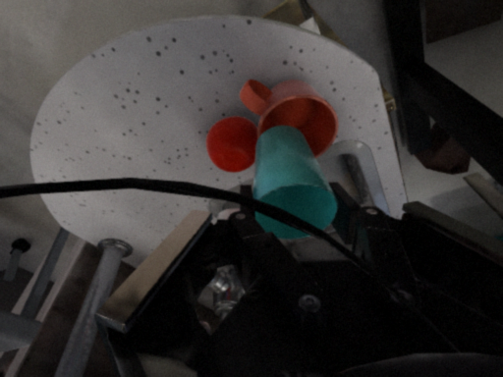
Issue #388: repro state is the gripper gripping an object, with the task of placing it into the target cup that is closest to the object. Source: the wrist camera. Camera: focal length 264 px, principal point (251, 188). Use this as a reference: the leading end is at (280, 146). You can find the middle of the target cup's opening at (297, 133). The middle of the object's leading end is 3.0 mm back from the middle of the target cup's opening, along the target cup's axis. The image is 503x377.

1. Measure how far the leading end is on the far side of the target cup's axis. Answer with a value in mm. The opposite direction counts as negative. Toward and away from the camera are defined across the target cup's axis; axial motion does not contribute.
5.7
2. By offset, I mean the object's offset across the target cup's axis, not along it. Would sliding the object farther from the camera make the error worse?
Yes
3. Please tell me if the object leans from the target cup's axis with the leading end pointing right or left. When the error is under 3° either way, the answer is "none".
none
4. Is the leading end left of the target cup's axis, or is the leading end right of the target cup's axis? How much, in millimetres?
left, 13.7 mm
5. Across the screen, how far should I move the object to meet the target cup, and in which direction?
13.7 mm to the right
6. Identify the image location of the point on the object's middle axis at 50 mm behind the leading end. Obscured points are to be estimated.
(290, 195)
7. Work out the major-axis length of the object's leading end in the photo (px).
51 px
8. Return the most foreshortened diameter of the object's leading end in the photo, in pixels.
41 px
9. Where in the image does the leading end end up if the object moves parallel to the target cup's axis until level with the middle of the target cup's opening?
(280, 144)
